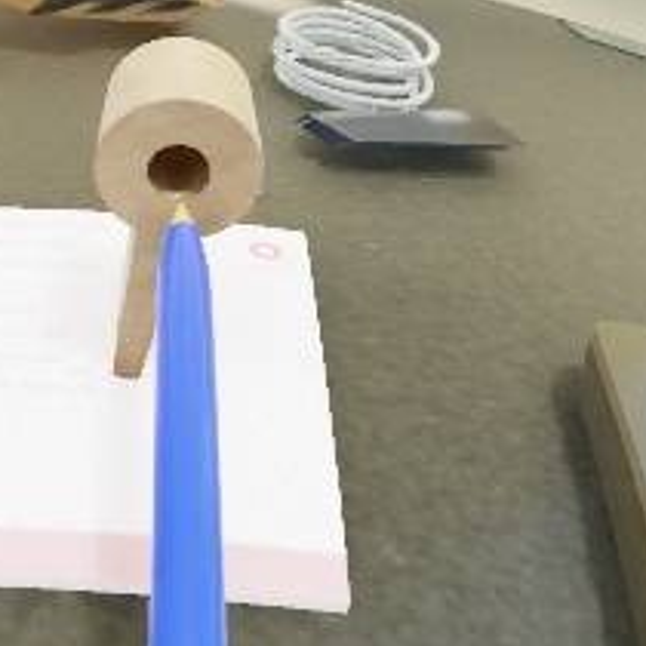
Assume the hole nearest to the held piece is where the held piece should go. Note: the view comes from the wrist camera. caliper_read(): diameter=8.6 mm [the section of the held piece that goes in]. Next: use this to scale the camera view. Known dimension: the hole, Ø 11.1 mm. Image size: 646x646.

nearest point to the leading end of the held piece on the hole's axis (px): [178, 172]
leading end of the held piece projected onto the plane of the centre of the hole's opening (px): [180, 204]
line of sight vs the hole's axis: 23.1°
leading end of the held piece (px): [180, 205]

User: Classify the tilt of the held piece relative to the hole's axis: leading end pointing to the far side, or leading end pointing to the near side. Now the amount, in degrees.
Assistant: near side, 6.4°

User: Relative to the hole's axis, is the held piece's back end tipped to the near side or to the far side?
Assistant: far side
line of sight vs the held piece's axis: 31.4°
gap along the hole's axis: 0.3 mm
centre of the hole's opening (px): [178, 172]

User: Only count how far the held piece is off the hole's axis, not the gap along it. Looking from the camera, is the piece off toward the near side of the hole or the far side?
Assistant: Far side
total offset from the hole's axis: 6.7 mm
